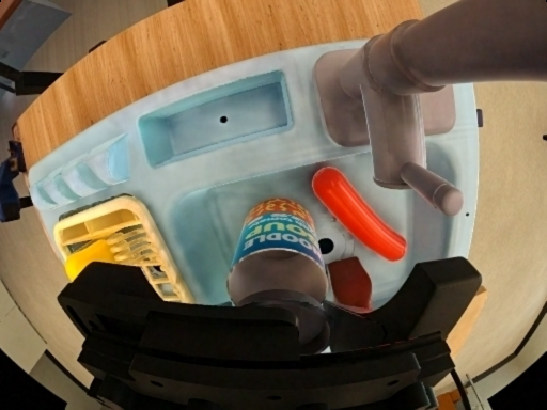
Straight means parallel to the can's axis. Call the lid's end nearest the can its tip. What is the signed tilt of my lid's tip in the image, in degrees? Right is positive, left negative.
-2°
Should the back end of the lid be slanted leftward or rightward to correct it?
It should be slanted leftward.
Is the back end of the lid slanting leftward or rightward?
It slants rightward.
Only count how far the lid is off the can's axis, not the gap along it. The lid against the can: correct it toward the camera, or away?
toward the camera
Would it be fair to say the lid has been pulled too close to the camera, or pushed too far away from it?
pushed
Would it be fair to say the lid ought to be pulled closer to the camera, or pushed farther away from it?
pulled
